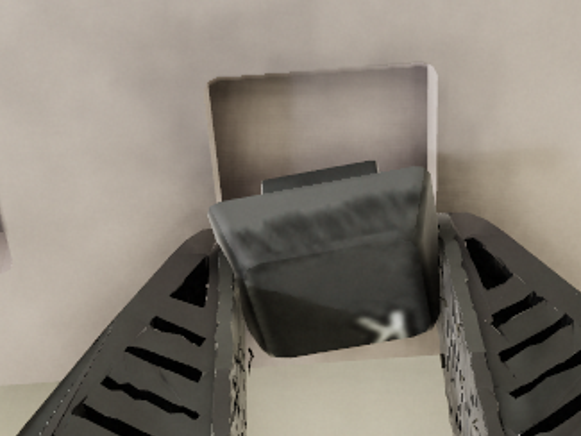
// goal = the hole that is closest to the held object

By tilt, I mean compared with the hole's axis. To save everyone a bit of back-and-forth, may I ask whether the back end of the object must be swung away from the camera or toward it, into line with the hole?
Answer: Toward
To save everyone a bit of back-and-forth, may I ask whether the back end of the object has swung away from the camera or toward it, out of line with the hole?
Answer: Away
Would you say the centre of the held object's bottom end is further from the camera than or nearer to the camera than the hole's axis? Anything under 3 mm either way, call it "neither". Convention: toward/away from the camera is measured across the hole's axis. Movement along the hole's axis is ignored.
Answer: neither
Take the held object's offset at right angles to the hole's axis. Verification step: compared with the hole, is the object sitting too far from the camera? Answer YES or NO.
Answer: YES
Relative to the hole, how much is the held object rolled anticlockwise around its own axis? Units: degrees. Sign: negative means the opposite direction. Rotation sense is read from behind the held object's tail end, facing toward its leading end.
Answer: +7.7
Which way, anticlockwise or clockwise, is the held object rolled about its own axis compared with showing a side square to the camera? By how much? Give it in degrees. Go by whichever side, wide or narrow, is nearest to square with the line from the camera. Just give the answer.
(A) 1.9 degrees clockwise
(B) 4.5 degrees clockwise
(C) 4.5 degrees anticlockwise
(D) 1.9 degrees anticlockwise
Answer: C
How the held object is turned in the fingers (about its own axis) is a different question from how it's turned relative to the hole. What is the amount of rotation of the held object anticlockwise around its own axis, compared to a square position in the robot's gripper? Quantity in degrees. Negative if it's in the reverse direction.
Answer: +7.7
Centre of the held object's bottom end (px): (327, 209)
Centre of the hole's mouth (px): (324, 164)
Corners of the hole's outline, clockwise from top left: (201, 78), (437, 61), (436, 242), (223, 257)
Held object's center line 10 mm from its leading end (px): (339, 299)
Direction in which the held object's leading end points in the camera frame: [-0.07, -0.70, 0.71]
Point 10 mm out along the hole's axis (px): (332, 237)
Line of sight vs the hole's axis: 36.7 degrees
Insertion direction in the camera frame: [-0.03, -0.58, 0.81]
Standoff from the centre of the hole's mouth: 4 mm
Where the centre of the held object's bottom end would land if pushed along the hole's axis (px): (325, 182)
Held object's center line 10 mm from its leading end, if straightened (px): (335, 286)
